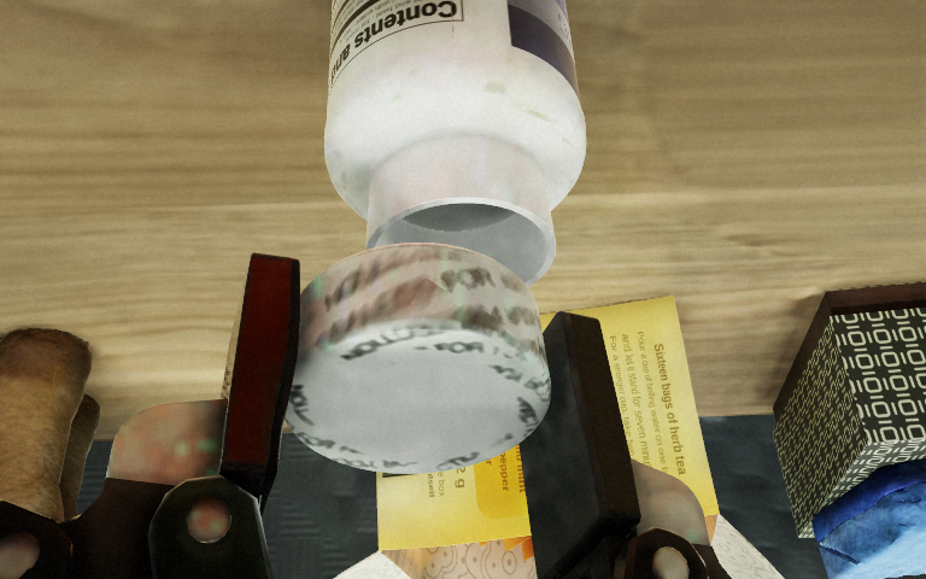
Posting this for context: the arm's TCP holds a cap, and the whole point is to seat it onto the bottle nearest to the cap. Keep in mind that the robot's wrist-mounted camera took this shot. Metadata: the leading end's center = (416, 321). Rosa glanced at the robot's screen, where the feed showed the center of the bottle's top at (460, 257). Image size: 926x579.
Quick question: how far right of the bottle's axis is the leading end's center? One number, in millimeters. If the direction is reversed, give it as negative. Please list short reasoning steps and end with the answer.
Leading end at (416, 321), bottle at (460, 257)
Gap along the axis ≈ 10.5 mm
Pushed straight on, it lands at (415, 265)
Its miss has a component of 45.6 px left
Scale that way ≈ 6.1 px/mm
Offset = 45.6 / 6.1 = 7.5 mm
Answer: -7.5
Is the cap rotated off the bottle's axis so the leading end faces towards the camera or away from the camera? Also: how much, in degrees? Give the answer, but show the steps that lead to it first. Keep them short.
Leading end at (416, 321)
10 mm back along its center line: (418, 372)
If it were straight, that would be at (417, 377)
The difference has a component of 4.5 px towards the camera
At about 2.97 px/mm, that's 4.5 / 2.97 = 1.5 mm
Its tail end leans asin(1.5 / 10) = 9° that way, so its leading end points away from the camera
Answer: 9° away
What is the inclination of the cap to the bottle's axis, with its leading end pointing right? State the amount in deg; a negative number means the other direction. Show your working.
Leading end at (416, 321)
10 mm back along its center line: (418, 372)
If it were straight, that would be at (417, 377)
The difference has a component of 0.8 px right
At about 6.59 px/mm, that's 0.8 / 6.59 = 0.1 mm
Its tail end leans asin(0.1 / 10) = 1° that way, so its leading end points left
Answer: -1
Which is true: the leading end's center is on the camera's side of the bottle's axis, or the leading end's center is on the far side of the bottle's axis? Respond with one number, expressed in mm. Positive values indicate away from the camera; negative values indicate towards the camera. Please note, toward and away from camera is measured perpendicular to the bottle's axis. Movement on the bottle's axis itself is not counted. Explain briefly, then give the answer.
Leading end at (416, 321), bottle at (460, 257)
Gap along the axis ≈ 10.5 mm
Pushed straight on, it lands at (415, 265)
Its miss has a component of 7.3 px away from the camera
Scale that way ≈ 3.4 px/mm
Offset = 7.3 / 3.4 = 2.1 mm
Answer: 2.1
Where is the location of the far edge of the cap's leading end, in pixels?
(421, 390)
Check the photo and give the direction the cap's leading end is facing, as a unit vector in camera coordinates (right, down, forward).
[-0.06, -0.76, 0.65]
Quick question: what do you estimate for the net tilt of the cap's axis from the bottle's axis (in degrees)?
9
